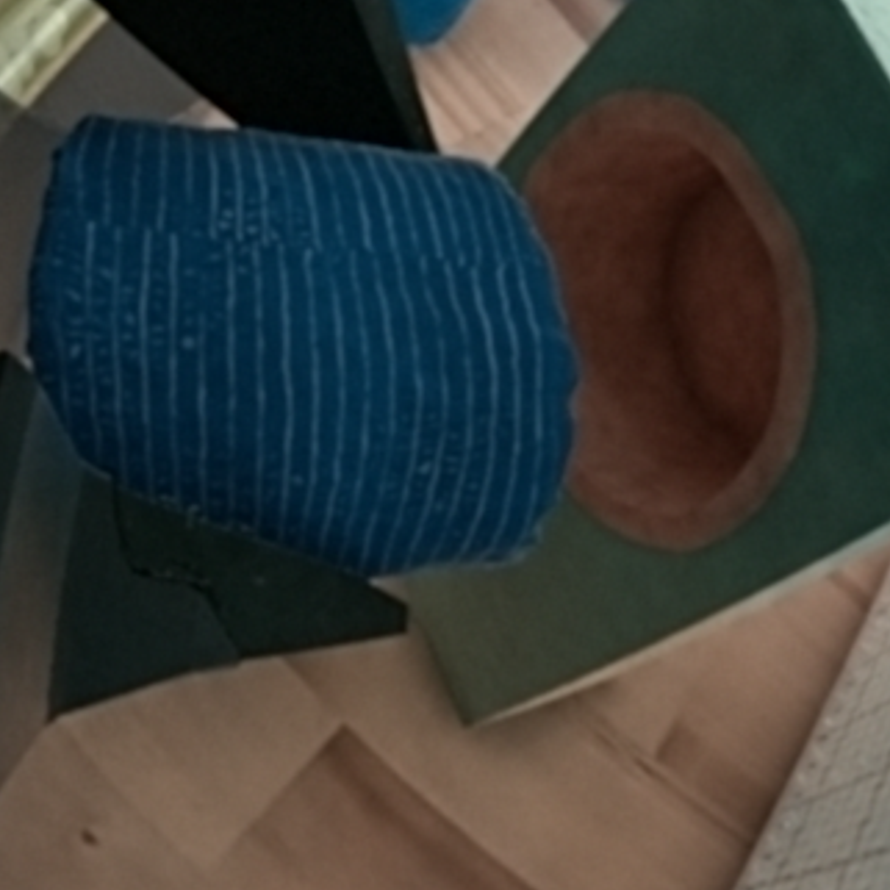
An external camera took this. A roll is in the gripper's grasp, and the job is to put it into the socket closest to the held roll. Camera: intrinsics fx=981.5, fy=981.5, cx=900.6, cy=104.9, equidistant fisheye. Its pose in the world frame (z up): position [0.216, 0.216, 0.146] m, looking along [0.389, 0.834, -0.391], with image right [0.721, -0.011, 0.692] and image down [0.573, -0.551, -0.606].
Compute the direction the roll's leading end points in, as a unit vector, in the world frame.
[0.86, 0.49, 0.14]
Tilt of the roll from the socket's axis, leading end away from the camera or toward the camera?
toward
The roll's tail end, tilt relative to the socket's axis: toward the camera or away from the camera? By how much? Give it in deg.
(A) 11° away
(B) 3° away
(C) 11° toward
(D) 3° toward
A
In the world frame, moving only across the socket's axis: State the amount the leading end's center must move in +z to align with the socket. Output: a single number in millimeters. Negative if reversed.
0.0
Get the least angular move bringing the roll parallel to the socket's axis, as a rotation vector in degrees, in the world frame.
[-5, 6, 10]
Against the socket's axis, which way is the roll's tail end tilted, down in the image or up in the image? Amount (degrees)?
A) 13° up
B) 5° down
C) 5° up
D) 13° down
C
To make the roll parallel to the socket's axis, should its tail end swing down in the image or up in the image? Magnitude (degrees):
5° down
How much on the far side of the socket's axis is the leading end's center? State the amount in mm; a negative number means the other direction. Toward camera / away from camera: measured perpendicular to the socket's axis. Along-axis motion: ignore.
-2.1
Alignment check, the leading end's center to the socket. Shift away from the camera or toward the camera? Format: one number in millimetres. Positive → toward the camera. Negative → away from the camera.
-2.1
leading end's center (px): [499, 367]
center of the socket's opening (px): [631, 320]
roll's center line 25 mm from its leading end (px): [298, 360]
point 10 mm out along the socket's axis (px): [575, 324]
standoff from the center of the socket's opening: 24.1 mm
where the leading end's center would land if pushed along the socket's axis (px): [645, 352]
